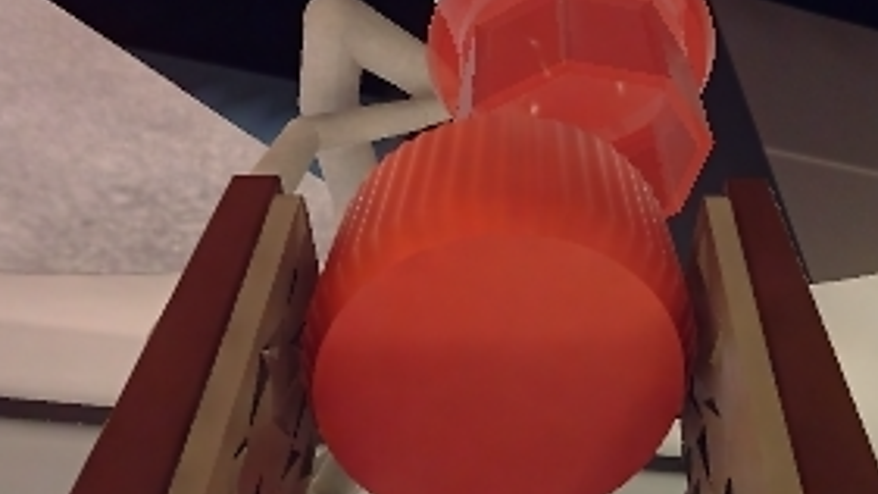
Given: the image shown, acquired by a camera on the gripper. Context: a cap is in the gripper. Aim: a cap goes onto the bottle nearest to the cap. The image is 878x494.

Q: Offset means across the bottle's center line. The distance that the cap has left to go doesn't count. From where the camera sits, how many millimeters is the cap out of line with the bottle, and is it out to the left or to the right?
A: 7.7 mm, to the left

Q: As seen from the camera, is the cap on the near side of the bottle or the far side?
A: far
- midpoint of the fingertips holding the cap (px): (507, 278)
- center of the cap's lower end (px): (505, 263)
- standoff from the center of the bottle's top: 6.6 mm
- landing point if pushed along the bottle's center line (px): (506, 208)

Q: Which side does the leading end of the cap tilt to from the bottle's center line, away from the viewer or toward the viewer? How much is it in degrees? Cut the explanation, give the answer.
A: 17 degrees away
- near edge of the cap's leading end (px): (495, 112)
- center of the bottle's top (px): (583, 162)
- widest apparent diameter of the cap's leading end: 333 px
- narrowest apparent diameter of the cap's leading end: 280 px
